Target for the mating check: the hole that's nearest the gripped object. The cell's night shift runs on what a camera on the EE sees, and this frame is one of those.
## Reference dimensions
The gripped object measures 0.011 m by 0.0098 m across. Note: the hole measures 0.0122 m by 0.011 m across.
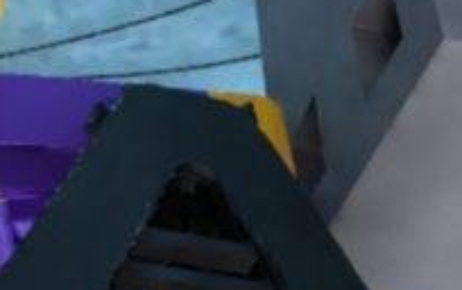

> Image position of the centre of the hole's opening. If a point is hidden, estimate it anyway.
x=305, y=157
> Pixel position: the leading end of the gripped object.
x=287, y=155
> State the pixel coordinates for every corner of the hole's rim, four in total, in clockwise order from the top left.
x=314, y=94, x=326, y=170, x=296, y=221, x=287, y=146
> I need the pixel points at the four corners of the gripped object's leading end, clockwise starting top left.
x=288, y=104, x=304, y=174, x=286, y=207, x=272, y=138
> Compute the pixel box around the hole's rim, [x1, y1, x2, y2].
[287, 94, 326, 221]
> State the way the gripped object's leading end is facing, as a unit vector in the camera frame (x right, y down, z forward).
[0.98, 0.09, 0.17]
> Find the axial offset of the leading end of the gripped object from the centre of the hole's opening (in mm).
3.4 mm
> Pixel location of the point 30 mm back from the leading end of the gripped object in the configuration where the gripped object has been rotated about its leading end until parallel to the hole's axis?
x=52, y=122
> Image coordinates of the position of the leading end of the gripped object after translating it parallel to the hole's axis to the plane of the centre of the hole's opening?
x=313, y=159
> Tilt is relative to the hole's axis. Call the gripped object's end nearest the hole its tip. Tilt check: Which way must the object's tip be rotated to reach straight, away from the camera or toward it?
The tip must be rotated 2.8° toward the camera.
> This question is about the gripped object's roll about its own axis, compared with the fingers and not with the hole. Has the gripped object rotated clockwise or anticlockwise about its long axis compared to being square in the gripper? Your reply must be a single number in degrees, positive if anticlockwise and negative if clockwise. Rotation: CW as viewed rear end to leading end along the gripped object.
-0.1
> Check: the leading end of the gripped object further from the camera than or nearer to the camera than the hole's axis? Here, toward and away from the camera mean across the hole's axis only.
Nearer
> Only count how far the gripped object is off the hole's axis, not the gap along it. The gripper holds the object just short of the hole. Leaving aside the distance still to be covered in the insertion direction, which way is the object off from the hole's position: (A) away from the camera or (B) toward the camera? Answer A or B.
B
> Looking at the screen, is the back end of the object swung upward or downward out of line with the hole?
downward
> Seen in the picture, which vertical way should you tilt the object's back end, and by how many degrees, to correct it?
Up, 3.0°
